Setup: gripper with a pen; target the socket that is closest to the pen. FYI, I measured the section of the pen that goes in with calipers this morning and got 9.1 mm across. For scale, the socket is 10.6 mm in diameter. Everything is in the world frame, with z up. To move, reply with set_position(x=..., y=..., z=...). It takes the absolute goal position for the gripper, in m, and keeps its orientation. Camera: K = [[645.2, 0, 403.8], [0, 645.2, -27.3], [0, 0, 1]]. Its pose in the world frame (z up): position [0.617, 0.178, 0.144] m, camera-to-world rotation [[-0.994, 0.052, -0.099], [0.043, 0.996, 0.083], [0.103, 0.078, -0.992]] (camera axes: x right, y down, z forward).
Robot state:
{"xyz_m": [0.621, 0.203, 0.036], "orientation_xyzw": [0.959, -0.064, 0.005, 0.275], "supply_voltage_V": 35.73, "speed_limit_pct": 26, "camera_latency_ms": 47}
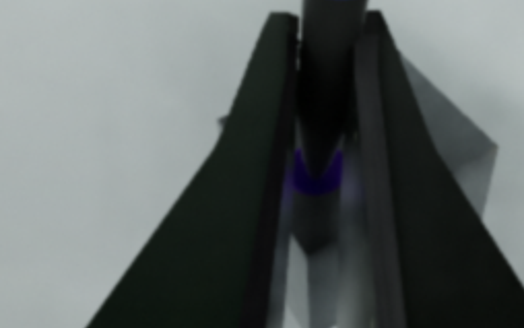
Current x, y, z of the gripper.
[0.621, 0.203, 0.036]
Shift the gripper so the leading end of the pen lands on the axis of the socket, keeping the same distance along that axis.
set_position(x=0.621, y=0.202, z=0.035)
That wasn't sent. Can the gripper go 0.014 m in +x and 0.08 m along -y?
set_position(x=0.635, y=0.123, z=0.036)
